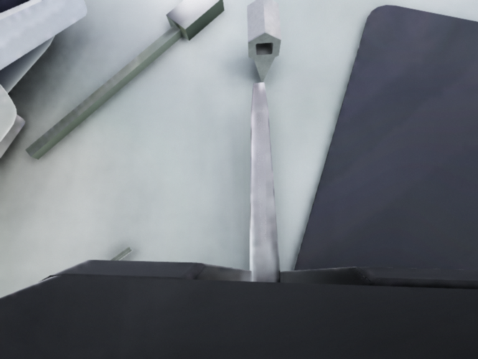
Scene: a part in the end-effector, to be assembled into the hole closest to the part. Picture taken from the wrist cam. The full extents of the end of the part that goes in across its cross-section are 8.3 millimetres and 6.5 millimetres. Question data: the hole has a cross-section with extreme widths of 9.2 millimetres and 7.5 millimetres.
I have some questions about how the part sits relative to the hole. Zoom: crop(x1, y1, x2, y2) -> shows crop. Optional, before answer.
crop(220, 20, 340, 140)
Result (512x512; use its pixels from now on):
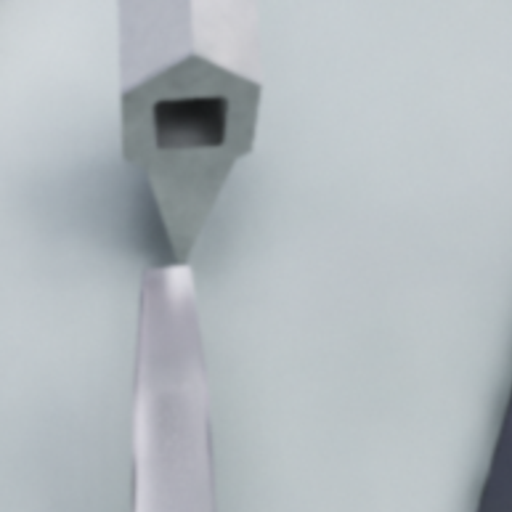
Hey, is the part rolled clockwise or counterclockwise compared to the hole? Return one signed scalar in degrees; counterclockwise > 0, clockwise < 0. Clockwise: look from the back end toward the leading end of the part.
+4
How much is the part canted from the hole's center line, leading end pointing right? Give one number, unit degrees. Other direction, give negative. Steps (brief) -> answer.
Leading end at (167, 279)
20 mm back along its center line: (172, 431)
If it were straight, that would be at (173, 427)
The difference has a component of 1.4 px left
At about 8.64 px/mm, that's 1.4 / 8.64 = 0.2 mm
Its back end leans asin(0.2 / 20) = 1° that way, so its leading end points right
=> +1
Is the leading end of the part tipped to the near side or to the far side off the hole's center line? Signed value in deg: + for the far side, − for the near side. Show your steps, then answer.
If it were straight, the part would be seen about 52° from end-on
It's seen about 55° from end-on
Its back end leans 55 - 52 = 3° to the far side, so its leading end points to the near side
=> -3
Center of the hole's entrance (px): (189, 124)
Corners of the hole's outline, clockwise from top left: (153, 101), (228, 96), (223, 145), (152, 150)
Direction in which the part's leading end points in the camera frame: [-0.01, -0.98, 0.21]
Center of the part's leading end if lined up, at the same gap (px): (197, 276)
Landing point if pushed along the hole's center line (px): (160, 127)
